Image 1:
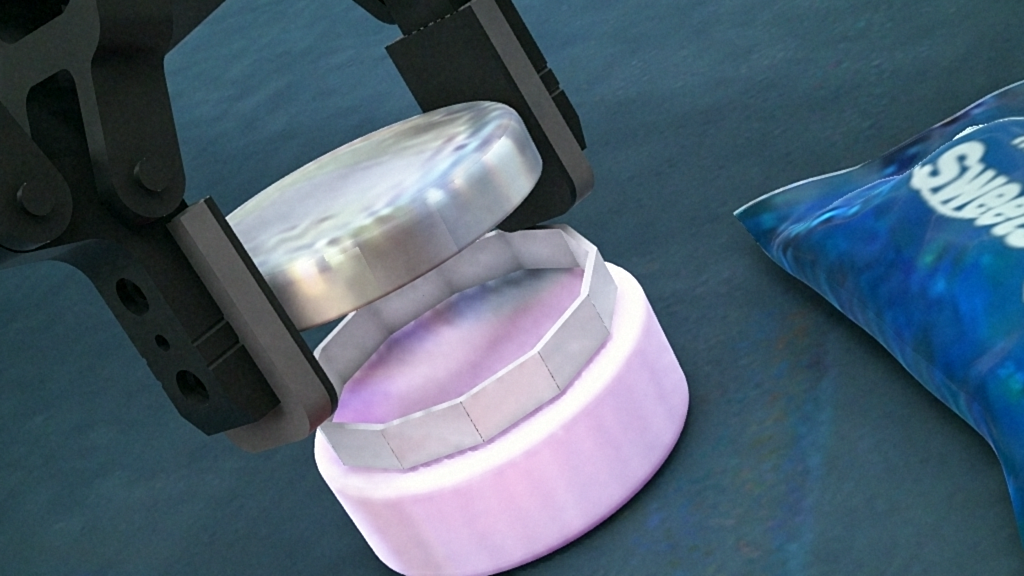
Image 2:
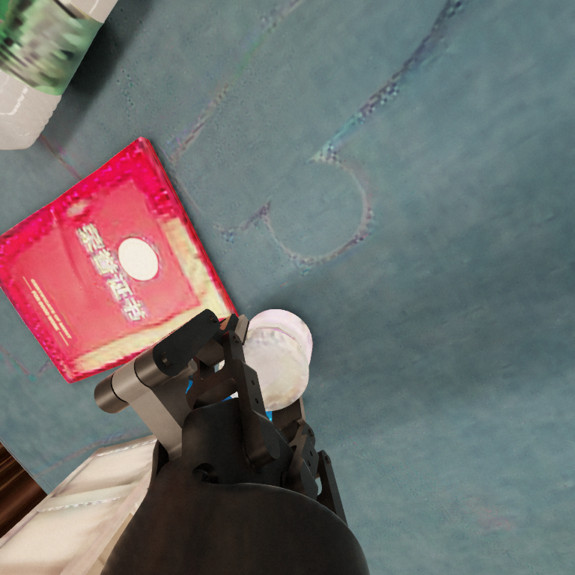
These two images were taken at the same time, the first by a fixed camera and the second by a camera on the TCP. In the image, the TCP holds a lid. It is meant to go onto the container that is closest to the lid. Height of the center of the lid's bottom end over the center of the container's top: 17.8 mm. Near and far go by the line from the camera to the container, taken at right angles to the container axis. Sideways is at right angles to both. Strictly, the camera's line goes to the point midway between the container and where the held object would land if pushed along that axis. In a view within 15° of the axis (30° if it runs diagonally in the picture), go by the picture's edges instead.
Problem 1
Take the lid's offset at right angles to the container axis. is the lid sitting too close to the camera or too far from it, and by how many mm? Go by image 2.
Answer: too close to the camera, 4.1 mm
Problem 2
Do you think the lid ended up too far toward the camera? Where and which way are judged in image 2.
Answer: Yes
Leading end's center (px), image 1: [371, 247]
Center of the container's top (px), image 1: [446, 322]
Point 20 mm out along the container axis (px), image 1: [389, 223]
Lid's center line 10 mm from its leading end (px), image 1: [342, 192]
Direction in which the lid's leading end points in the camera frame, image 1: [0.44, 0.85, 0.29]
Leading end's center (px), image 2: [264, 366]
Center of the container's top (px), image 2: [270, 358]
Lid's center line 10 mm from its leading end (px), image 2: [262, 376]
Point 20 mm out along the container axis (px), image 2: [263, 373]
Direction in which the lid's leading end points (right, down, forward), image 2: [0.06, -0.33, 0.94]
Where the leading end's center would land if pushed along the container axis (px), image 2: [271, 353]
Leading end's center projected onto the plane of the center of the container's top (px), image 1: [423, 335]
